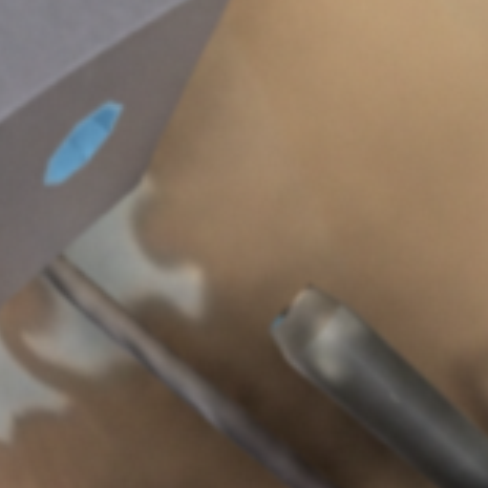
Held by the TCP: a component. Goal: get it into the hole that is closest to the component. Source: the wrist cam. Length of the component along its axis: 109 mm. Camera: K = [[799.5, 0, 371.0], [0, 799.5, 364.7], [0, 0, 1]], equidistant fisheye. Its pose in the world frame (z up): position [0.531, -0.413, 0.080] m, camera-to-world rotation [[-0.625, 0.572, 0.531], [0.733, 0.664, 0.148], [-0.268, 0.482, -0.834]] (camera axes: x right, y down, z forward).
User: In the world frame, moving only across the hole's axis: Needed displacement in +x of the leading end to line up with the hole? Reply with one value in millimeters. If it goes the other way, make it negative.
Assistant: -4

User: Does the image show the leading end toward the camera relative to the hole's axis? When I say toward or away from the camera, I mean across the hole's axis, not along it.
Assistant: No

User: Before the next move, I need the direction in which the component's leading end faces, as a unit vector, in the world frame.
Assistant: [-0.02, -1.00, 0.04]

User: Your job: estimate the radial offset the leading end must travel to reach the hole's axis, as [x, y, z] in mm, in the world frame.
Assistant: [-3.5, 0.0, 9.1]
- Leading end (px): [290, 307]
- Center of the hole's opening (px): [83, 143]
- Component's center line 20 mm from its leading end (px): [405, 410]
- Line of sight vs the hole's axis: 73 degrees
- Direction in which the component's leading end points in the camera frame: [-0.73, -0.66, -0.20]
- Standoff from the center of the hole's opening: 31 mm
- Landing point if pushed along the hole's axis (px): [111, 145]
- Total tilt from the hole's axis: 3 degrees
